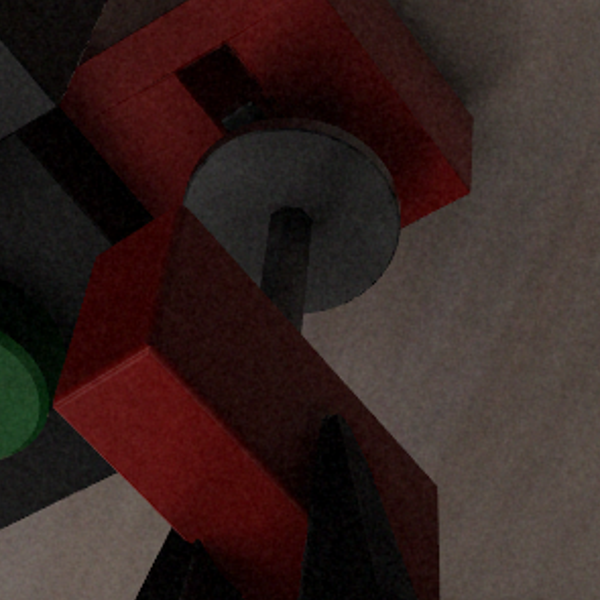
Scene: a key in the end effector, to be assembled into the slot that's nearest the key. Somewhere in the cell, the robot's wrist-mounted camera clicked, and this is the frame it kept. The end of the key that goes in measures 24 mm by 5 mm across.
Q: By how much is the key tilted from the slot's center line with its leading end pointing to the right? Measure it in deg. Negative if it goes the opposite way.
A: -2.3
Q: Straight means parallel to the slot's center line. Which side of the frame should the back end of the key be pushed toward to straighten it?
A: Left
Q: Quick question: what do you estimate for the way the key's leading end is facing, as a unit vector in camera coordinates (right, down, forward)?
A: [0.05, -0.46, 0.89]
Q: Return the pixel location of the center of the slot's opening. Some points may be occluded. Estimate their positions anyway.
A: (264, 136)
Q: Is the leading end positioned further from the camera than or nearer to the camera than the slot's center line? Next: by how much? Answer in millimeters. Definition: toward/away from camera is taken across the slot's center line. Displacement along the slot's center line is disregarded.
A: further, 0.1 mm
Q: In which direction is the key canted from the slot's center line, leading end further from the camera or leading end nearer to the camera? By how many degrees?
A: further, 2.6°
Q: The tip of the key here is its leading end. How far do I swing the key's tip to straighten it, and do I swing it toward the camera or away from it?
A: 2.6°, toward the camera
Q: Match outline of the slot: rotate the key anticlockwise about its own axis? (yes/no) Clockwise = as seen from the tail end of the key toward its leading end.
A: no
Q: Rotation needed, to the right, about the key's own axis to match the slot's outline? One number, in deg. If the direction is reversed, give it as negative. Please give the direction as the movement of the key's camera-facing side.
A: 2.2
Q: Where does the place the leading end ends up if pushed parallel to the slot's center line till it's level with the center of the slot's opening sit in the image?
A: (301, 145)
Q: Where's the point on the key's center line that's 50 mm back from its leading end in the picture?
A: (268, 411)
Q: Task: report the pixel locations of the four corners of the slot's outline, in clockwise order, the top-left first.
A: (177, 72), (226, 43), (348, 199), (300, 224)
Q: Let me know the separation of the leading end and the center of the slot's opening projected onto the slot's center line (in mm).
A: 3.7 mm
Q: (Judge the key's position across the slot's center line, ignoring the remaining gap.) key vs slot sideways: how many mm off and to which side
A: 4.8 mm, right
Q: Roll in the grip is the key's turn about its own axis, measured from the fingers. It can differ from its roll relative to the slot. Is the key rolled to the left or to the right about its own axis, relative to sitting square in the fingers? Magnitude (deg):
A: left, 12.8°
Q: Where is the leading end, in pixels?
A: (298, 161)
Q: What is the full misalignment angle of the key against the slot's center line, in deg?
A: 3.5°
